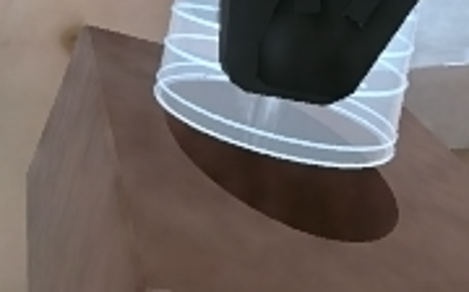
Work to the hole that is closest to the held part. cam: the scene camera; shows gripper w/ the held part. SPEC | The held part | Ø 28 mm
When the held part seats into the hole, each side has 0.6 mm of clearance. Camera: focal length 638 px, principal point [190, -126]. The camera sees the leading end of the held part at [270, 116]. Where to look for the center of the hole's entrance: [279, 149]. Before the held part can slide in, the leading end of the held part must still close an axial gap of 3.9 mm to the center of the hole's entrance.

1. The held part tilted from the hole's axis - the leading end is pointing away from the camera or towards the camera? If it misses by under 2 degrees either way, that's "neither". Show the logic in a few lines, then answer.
If it were straight, the held part would be seen about 68° from end-on
It's seen about 75° from end-on
Its rear end leans 75 - 68 = 7° away from the camera, so its leading end points towards the camera
Final answer: Towards
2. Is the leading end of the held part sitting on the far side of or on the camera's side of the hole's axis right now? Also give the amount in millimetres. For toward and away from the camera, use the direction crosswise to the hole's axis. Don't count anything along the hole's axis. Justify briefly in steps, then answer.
Leading end at [270, 116], hole at [279, 149]
Gap along the axis ≈ 3.9 mm
Pushed straight in, it lands at [258, 145]
Its miss has a component of 6.9 px towards the camera
Scale that way ≈ 3.73 px/mm
Offset = 6.9 / 3.73 = 1.8 mm
Final answer: 1.8 mm to the camera's side
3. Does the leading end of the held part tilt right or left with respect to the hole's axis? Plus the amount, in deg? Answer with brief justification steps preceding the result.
Leading end at [270, 116]
10 mm back along its center line: [287, 30]
If it were straight, that would be at [303, 38]
The difference has a component of 17.8 px left
At about 8.91 px/mm, that's 17.8 / 8.91 = 2.0 mm
Its rear end leans asin(2.0 / 10) = 12° that way, so its leading end points right
Final answer: 12 degrees right
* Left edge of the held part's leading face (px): [158, 83]
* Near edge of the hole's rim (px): [255, 210]
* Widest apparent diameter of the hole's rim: 262 px
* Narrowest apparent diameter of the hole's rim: 109 px
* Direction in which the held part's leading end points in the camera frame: [-0.21, 0.98, -0.07]
